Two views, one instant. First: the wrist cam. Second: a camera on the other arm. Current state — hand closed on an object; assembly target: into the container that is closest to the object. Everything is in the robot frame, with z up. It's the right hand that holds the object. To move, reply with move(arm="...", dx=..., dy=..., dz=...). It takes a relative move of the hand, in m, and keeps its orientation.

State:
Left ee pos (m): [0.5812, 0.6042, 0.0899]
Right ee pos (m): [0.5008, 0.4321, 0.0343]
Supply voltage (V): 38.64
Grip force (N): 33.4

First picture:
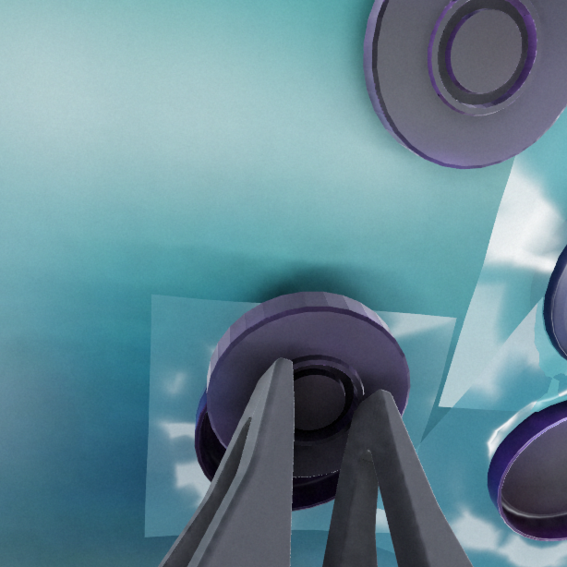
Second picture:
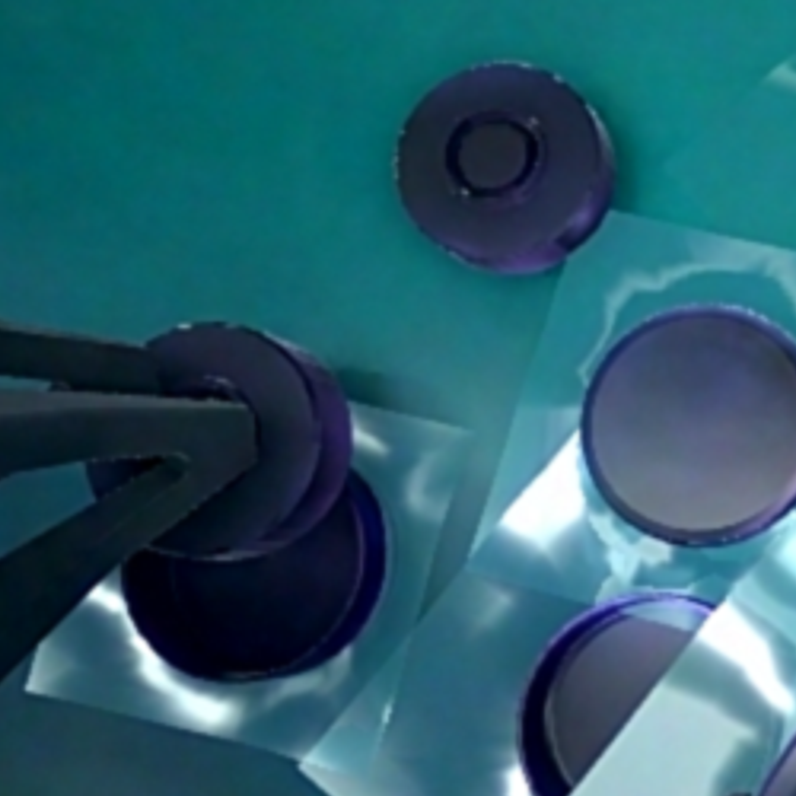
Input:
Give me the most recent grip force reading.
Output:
33.4 N
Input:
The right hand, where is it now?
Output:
[0.5008, 0.4321, 0.0343]
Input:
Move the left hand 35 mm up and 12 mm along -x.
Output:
move(arm="left", dx=-0.0120, dy=0.0000, dz=0.0350)
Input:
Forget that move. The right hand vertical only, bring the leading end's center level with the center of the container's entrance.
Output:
move(arm="right", dx=0.0000, dy=0.0000, dz=-0.0067)
